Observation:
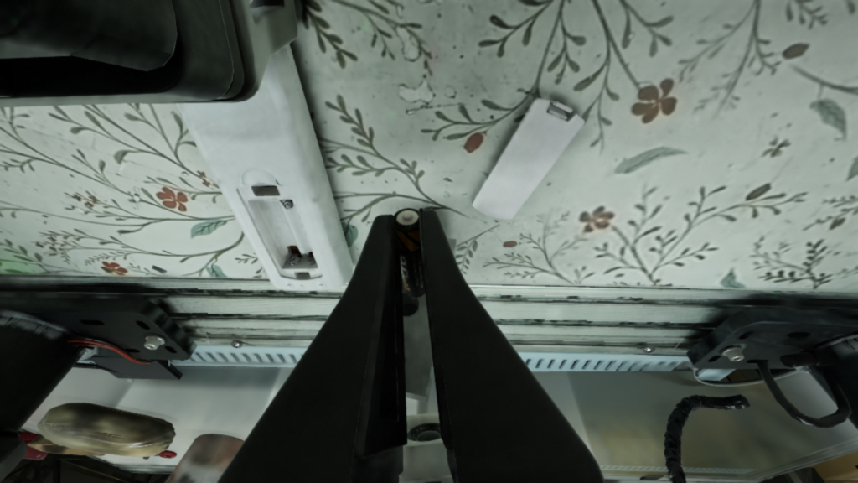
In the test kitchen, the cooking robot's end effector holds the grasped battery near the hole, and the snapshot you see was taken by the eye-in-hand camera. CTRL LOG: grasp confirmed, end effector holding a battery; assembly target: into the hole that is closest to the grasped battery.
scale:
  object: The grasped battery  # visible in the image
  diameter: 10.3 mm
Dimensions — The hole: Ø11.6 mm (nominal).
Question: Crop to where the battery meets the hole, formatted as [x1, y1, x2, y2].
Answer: [360, 220, 490, 350]
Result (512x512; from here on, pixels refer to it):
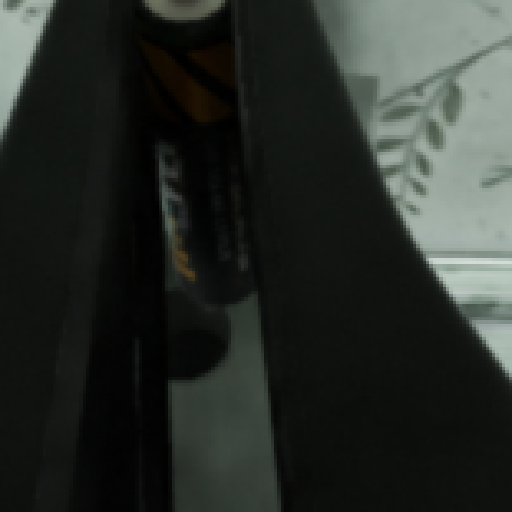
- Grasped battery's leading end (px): (221, 270)
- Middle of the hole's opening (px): (182, 333)
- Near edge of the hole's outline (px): (191, 379)
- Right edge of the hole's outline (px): (230, 322)
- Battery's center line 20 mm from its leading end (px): (207, 160)
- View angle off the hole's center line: 22.7°
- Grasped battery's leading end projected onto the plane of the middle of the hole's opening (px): (226, 303)
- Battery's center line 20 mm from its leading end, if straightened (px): (207, 185)
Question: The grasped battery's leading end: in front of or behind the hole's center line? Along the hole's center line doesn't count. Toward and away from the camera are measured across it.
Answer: Behind
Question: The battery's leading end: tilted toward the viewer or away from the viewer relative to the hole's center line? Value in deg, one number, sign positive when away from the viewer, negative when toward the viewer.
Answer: -8.4
